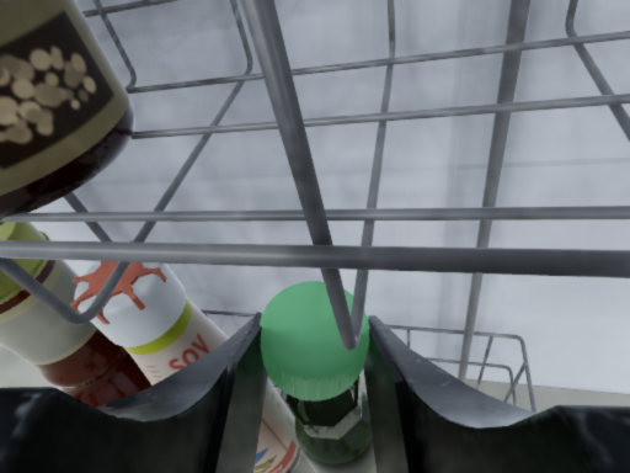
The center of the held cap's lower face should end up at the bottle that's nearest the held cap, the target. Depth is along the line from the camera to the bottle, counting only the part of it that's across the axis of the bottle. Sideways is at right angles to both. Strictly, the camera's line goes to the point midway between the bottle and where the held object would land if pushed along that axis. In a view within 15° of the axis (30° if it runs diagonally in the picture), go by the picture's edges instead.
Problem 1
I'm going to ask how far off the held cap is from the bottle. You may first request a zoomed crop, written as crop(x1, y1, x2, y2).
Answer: crop(240, 280, 430, 470)
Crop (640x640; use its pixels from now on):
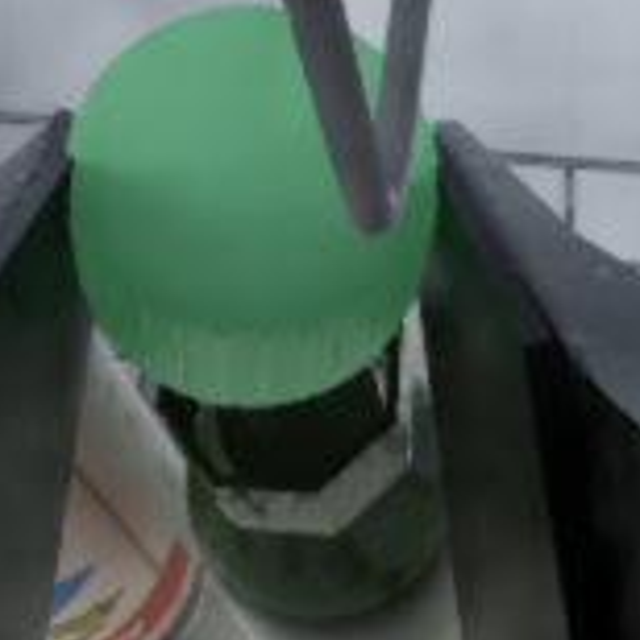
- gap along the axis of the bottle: 28.3 mm
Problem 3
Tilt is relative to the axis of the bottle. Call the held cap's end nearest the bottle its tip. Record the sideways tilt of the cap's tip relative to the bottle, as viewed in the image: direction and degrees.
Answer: Left, 10°
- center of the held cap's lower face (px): (250, 234)
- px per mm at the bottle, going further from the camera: 8.0
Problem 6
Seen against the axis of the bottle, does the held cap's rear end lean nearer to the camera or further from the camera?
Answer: nearer
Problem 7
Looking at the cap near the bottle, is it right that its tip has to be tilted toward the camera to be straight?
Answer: Yes
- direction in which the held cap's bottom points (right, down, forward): [-0.01, 0.70, 0.72]
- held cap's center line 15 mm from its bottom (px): (250, 160)
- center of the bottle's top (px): (281, 363)
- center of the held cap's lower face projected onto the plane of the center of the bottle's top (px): (295, 346)
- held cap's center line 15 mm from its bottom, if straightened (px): (220, 161)
